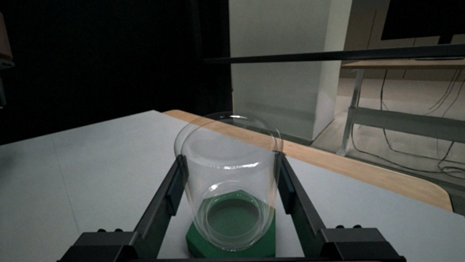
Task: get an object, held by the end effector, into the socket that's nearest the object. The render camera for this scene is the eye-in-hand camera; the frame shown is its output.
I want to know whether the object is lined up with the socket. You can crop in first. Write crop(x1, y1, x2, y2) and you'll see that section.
crop(170, 42, 390, 262)
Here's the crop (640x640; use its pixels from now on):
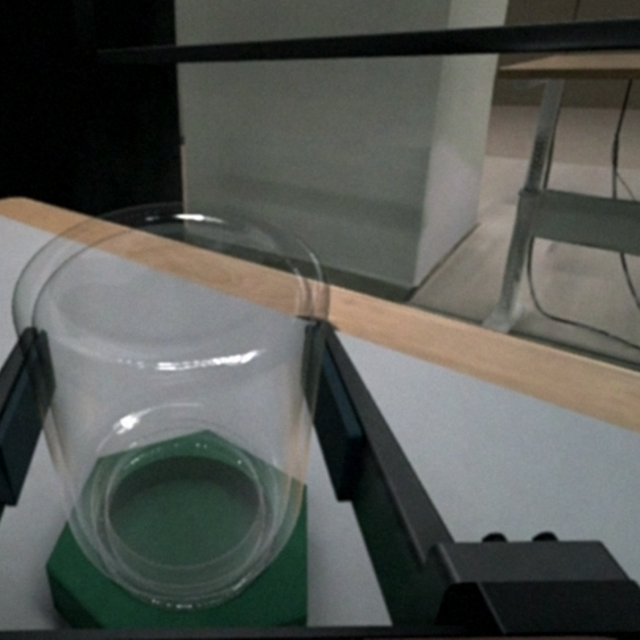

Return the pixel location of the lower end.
(185, 514)

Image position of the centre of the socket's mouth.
(185, 521)

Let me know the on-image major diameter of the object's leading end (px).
178

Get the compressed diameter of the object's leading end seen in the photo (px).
170

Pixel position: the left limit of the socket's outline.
(95, 527)

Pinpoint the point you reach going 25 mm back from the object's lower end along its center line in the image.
(182, 468)

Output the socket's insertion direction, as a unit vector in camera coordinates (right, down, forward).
[0.04, 0.92, 0.38]

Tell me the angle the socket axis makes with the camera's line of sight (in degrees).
41

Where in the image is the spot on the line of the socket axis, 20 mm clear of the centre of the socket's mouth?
(182, 479)

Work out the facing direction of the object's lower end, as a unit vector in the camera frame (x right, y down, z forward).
[0.04, 0.85, 0.53]

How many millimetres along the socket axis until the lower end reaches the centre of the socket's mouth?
8.9 mm

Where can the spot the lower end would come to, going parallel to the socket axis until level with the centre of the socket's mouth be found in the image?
(186, 533)

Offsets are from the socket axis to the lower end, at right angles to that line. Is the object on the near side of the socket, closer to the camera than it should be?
Yes

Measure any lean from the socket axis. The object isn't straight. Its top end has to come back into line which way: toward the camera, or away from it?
away

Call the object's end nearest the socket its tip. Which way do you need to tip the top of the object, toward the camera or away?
away

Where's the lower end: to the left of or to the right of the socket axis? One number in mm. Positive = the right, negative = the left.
0.2
